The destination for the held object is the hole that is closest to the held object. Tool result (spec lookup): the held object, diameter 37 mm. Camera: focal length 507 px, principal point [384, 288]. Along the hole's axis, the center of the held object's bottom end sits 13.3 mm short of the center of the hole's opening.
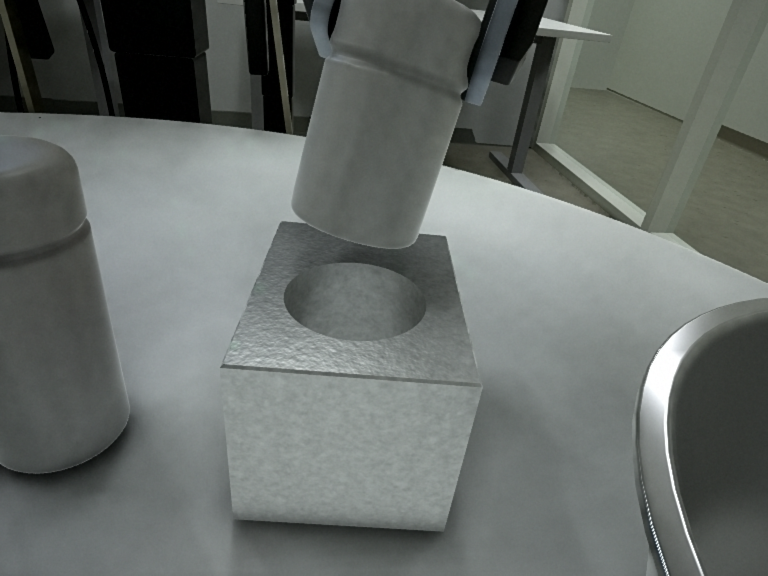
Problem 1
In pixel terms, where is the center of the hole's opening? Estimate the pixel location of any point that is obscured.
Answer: [355, 297]
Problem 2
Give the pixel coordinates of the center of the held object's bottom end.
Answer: [352, 226]
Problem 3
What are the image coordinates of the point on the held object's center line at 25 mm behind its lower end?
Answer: [377, 139]
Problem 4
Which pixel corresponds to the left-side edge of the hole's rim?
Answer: [284, 291]
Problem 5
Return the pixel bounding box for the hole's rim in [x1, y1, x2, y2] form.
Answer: [283, 262, 425, 341]
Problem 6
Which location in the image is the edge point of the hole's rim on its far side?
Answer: [358, 263]
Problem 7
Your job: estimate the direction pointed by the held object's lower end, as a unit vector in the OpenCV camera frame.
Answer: [-0.29, 0.90, 0.33]
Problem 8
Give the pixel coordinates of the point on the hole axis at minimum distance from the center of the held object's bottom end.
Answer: [359, 254]
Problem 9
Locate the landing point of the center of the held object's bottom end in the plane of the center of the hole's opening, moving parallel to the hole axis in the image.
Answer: [349, 267]
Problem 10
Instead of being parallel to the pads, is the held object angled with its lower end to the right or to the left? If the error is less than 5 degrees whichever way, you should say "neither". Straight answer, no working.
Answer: neither
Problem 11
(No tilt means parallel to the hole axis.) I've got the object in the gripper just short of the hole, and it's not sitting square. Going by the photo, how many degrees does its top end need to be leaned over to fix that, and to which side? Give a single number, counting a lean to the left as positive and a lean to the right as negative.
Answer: 11°
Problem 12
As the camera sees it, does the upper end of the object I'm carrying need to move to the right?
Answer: No
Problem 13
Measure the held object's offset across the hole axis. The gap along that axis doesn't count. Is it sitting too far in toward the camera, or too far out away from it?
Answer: Too far out away from it
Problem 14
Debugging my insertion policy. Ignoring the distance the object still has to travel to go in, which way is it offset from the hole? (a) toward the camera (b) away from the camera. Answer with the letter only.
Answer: b
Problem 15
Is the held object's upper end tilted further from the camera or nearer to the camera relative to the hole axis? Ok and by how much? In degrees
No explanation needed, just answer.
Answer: Further, 11 degrees
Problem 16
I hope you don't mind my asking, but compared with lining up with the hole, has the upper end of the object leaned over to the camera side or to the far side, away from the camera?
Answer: Far side
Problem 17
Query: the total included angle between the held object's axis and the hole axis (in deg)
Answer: 16 degrees
